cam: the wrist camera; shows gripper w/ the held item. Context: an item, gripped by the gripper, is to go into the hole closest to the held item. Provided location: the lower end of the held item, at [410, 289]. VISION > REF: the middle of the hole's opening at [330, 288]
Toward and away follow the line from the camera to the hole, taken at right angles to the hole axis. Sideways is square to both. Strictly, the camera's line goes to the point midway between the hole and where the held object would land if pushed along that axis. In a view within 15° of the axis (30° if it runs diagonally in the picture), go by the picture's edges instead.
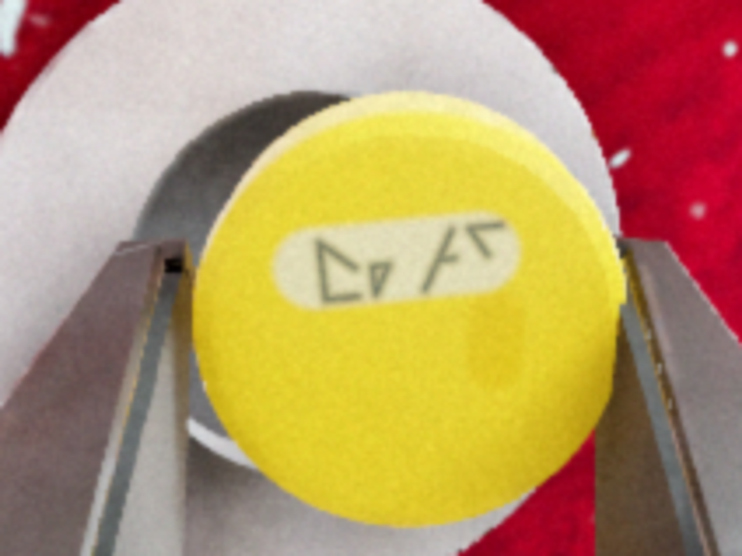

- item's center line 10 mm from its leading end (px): [414, 325]
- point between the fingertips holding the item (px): [413, 247]
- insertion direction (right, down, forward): [-0.36, -0.15, 0.92]
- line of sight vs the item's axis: 15 deg
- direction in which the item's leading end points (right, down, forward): [-0.10, -0.26, 0.96]
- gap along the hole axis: 0.47 cm
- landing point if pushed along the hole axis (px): [394, 281]

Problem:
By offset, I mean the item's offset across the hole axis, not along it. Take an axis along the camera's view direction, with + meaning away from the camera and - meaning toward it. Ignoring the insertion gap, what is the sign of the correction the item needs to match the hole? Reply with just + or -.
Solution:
-

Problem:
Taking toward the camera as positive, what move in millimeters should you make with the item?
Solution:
4.5 mm

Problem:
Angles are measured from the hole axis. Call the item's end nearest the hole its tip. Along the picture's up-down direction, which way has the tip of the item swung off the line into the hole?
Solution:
Upward

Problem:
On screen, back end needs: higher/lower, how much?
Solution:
Higher, 13°

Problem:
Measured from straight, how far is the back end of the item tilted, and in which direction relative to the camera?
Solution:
10°, toward the camera

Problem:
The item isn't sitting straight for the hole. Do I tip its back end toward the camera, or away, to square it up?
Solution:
Away
